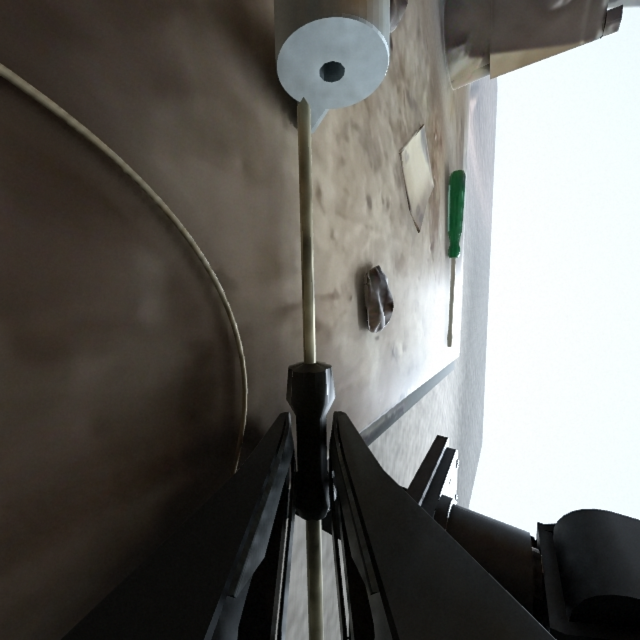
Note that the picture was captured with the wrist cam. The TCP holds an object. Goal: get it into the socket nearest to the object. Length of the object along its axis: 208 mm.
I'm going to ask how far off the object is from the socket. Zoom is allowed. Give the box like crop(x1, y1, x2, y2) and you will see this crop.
crop(200, 40, 360, 200)
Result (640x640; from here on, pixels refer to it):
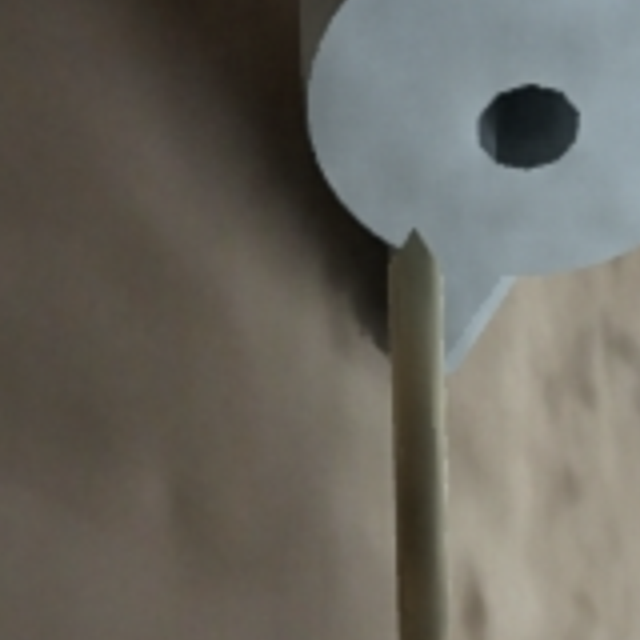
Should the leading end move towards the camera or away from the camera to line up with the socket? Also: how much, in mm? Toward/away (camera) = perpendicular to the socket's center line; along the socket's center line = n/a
Towards, 1.7 mm
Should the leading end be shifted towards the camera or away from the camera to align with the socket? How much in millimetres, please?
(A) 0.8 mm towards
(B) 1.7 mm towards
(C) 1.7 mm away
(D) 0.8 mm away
B
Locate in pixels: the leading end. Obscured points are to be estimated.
[414, 226]
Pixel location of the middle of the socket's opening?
[528, 129]
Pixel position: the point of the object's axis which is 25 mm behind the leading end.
[422, 588]
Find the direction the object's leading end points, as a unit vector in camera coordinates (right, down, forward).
[-0.02, -0.99, -0.11]
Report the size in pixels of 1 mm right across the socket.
14.2
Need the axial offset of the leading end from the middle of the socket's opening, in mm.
5.1 mm
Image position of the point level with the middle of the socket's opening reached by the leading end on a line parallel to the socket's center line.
[412, 150]
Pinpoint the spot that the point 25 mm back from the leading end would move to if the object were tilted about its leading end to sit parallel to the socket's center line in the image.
[422, 586]
